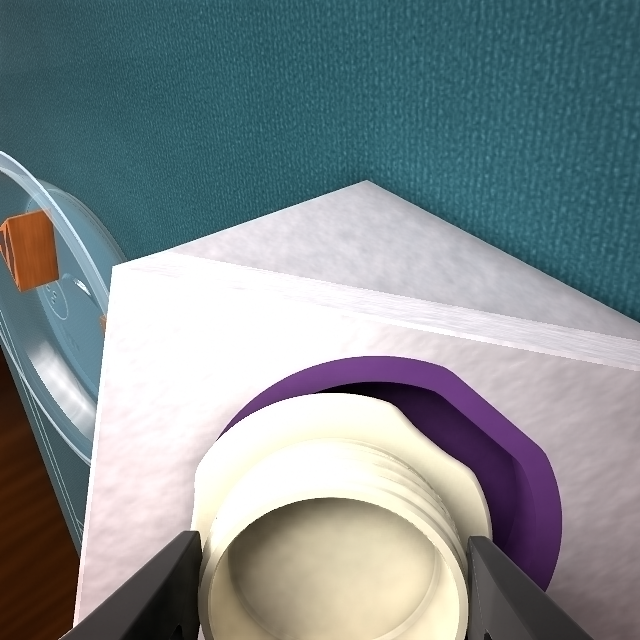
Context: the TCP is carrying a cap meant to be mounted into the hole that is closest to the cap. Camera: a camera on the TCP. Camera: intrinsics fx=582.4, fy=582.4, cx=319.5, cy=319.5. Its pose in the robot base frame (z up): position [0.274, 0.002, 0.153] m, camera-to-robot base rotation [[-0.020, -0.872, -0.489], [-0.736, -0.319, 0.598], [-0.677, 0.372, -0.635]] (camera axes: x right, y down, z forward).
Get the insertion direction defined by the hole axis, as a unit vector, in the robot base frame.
[-0.30, 0.62, -0.72]
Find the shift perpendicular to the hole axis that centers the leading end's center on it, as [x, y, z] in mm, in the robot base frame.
[0.2, -6.4, -5.6]
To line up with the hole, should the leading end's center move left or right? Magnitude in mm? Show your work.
Leading end at (334, 537), hole at (375, 532)
Gap along the axis ≈ 1.5 mm
Pushed straight in, it lands at (334, 533)
Its miss has a component of 41.1 px left
Scale that way ≈ 4.8 px/mm
Offset = 41.1 / 4.8 = 8.6 mm
Answer: Right, 8.6 mm
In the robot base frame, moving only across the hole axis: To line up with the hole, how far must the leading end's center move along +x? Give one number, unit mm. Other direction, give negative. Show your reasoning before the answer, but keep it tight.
Move right ≈ 8.6 mm, along [0.04, -0.75, -0.66]
Move to the far side ≈ 0.1 mm, along [-0.95, -0.22, 0.20]
x: 8.6 × 0.04 + 0.1 × -0.95 = 0.2 mm
Answer: 0.2
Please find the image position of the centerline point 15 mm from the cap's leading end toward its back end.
(333, 584)
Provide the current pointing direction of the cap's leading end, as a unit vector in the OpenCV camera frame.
[0.03, -0.20, 0.98]
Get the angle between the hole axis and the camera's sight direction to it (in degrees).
32°
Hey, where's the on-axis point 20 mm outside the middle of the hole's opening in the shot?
(381, 597)
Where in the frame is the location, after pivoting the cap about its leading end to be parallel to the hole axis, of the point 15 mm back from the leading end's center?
(333, 584)
